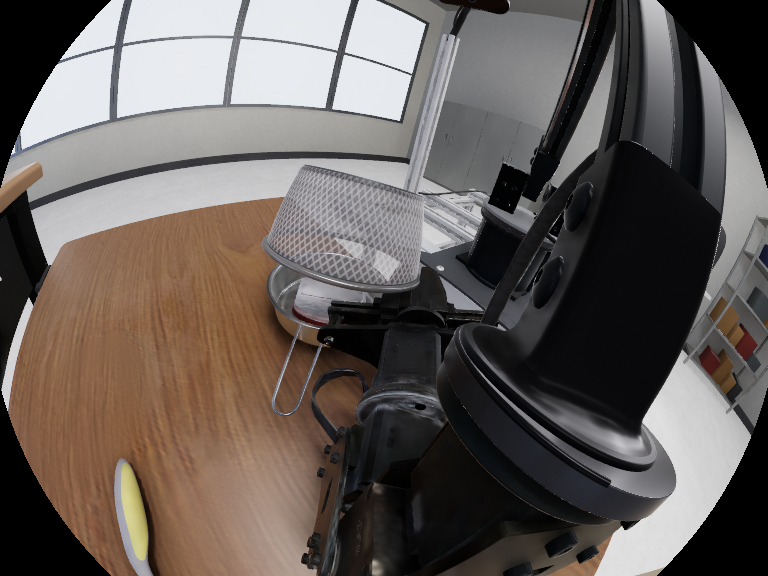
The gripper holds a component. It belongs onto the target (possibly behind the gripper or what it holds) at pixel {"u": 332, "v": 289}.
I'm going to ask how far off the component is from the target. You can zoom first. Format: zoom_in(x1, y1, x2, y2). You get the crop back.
zoom_in(230, 120, 480, 370)
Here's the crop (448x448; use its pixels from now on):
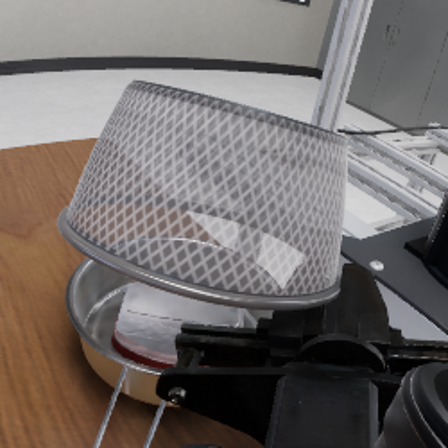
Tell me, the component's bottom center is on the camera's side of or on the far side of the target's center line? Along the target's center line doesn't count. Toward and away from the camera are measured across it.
camera's side
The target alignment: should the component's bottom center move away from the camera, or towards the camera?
away
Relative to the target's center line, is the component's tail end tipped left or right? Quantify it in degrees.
right, 5°
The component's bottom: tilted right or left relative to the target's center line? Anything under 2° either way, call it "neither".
left
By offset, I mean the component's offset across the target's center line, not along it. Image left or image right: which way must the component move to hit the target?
Image left
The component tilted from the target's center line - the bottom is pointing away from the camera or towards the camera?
towards
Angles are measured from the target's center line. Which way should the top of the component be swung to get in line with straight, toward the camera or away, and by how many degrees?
Toward the camera, 15°
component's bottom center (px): x=202, y=247
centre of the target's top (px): x=183, y=303
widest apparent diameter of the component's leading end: 289 px
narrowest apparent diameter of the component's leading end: 87 px
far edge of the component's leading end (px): x=203, y=215
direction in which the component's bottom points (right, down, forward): [-0.28, 0.90, 0.34]
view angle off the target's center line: 52°
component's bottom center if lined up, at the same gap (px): x=193, y=239
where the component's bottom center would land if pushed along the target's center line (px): x=191, y=311
